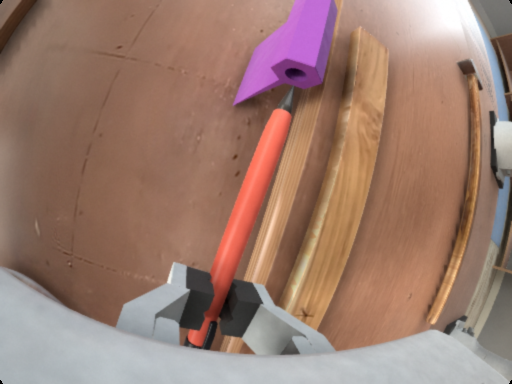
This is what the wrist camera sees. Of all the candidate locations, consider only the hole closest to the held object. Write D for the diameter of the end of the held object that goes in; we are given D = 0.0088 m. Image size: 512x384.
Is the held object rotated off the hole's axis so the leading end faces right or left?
Right
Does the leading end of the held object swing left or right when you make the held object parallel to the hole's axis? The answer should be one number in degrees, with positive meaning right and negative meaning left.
-4
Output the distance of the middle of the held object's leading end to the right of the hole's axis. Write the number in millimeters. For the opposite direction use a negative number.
0.2
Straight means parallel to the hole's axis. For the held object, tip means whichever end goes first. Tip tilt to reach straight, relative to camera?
2° toward the camera.
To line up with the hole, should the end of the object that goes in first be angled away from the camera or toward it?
toward
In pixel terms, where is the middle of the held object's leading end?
(293, 85)
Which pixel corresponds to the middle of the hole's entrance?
(296, 75)
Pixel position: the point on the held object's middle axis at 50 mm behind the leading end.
(249, 202)
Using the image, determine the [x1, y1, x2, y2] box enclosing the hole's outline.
[284, 68, 307, 81]
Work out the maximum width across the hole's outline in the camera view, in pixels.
23 px
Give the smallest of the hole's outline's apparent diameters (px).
12 px
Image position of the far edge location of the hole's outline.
(294, 80)
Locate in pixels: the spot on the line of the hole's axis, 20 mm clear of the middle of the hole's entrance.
(283, 116)
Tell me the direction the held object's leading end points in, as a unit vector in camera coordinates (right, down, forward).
[0.35, -0.94, 0.04]
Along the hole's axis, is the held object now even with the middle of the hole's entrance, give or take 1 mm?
No
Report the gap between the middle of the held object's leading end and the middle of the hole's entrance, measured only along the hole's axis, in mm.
5.3 mm
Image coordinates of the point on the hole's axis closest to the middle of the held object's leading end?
(293, 85)
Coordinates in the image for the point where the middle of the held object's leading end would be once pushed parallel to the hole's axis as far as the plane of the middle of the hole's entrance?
(296, 75)
